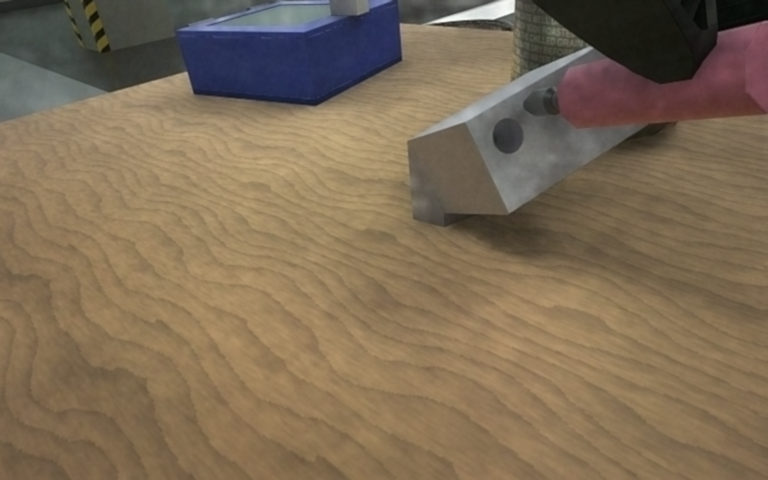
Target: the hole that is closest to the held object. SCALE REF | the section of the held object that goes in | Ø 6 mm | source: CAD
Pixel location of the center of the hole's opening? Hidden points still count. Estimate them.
(508,136)
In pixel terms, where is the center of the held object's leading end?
(528,104)
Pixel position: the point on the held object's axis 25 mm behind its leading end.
(607,92)
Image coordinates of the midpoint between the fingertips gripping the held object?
(693,94)
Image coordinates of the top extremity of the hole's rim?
(504,118)
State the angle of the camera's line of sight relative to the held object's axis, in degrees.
35
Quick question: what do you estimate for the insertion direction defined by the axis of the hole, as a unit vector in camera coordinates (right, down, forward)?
[-0.31, -0.06, 0.95]
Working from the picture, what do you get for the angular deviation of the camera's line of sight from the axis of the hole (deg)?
32
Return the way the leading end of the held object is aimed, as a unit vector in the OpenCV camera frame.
[-0.35, -0.14, 0.93]
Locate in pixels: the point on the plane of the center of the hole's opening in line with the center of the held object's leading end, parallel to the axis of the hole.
(525,105)
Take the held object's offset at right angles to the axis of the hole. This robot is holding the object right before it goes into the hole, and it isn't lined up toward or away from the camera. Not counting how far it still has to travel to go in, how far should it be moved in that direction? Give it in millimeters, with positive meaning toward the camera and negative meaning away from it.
+6.3 mm
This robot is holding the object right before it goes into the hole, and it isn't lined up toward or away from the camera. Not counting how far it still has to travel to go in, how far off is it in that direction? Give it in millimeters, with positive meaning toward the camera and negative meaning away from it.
-6.3 mm
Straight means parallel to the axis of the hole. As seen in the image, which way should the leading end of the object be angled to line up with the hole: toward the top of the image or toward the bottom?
bottom
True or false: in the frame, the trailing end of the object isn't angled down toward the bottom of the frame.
False
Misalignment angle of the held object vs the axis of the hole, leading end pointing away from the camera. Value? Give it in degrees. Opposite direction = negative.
-1
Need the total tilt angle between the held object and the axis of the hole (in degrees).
5
